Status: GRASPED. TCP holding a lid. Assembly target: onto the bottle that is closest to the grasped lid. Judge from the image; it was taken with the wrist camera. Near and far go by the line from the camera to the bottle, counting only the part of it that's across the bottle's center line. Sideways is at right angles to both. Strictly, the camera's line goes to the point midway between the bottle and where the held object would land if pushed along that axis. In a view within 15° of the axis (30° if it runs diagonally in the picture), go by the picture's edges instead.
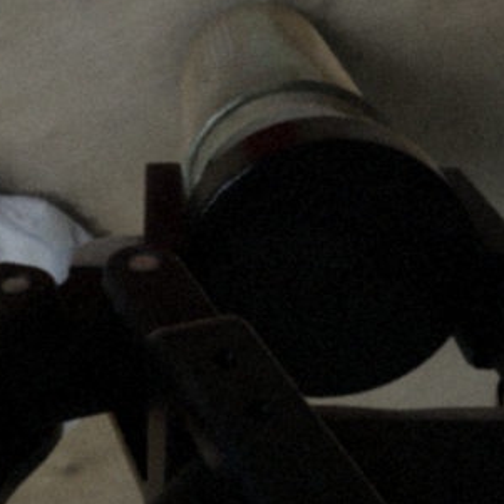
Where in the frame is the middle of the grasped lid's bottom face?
[316, 245]

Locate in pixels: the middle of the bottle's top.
[300, 207]

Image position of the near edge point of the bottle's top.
[267, 113]

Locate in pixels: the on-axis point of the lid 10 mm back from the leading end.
[326, 274]

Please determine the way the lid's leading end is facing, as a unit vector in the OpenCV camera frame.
[0.03, -0.36, 0.93]

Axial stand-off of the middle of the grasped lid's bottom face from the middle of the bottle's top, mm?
28.0 mm

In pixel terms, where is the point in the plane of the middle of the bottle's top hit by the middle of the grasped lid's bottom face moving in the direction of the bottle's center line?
[294, 181]

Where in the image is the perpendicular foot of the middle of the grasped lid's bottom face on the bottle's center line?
[323, 274]

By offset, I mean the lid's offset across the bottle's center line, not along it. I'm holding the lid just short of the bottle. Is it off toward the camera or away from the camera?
It's off toward the camera.

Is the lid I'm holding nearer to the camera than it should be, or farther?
It's nearer than it should be.

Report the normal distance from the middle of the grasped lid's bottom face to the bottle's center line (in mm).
6.2 mm
